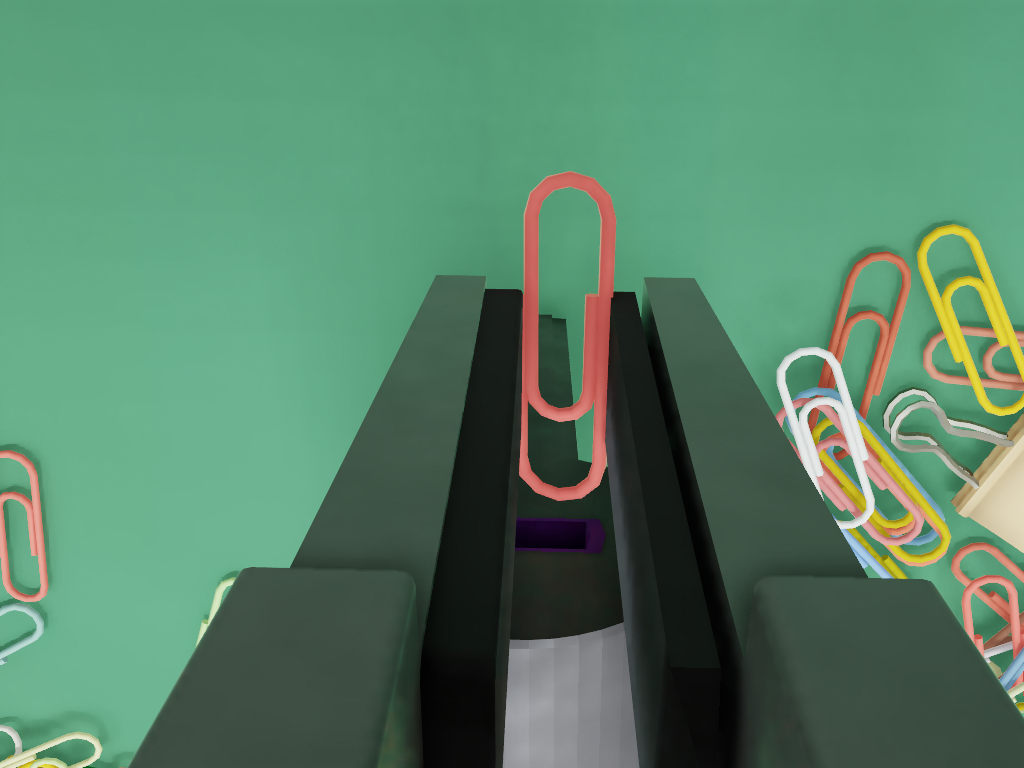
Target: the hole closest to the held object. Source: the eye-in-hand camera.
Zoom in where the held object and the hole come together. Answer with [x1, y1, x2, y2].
[270, 70, 780, 580]
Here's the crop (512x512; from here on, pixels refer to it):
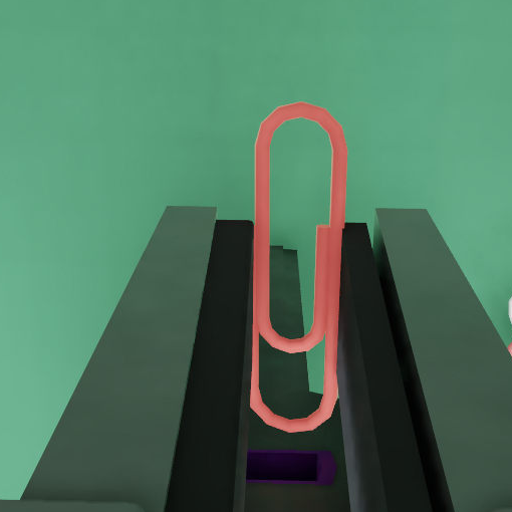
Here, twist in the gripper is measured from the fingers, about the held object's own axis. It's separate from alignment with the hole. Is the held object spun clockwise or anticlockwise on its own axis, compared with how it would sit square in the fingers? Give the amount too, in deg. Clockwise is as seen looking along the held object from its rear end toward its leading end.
13° clockwise
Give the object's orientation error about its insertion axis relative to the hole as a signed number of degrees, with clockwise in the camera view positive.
12°
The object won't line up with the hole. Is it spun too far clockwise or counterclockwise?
It's spun 12° too far clockwise.
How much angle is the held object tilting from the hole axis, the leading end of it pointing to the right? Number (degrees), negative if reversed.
-1
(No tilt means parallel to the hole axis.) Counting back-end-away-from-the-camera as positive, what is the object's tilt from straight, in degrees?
6 degrees
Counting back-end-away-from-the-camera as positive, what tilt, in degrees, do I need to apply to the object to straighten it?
-6 degrees
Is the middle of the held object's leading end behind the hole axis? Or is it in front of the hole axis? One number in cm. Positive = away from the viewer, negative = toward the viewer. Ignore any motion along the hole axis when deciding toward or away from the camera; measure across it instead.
-0.01
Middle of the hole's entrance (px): (256, 465)
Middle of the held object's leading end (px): (290, 432)
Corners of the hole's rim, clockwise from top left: (193, 450), (321, 453), (322, 481), (188, 478)
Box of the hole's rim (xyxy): [188, 450, 322, 481]
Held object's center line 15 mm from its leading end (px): (293, 262)
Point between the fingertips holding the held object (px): (294, 288)
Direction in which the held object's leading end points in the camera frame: [0.00, 0.95, 0.32]
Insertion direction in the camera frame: [0.01, 0.91, 0.41]
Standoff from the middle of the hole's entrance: 0.34 cm
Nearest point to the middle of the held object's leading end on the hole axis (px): (256, 431)
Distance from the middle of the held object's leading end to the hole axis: 0.29 cm
